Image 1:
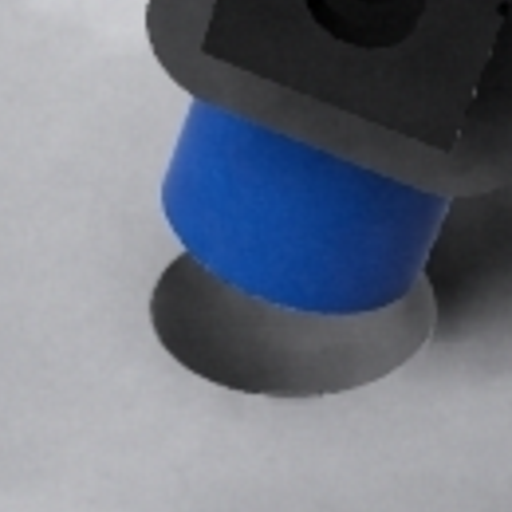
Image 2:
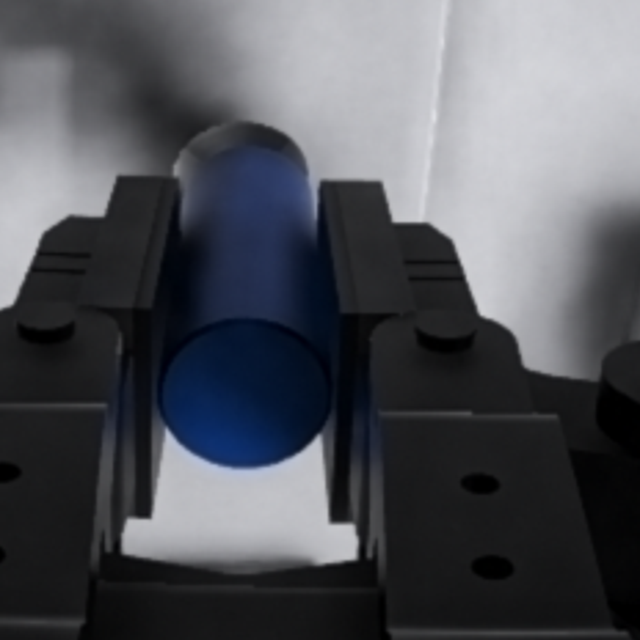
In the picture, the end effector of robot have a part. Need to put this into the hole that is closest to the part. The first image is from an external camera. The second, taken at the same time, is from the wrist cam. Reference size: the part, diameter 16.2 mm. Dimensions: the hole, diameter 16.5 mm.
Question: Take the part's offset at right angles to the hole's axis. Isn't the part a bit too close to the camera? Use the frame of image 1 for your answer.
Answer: Yes

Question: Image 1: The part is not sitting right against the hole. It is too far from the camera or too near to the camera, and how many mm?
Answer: Too near to the camera, by 0.7 mm.

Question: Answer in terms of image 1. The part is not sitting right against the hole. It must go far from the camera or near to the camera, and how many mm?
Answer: Far from the camera, by 0.7 mm.

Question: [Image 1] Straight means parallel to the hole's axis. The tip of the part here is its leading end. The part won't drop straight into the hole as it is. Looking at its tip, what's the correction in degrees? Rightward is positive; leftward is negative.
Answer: +17°
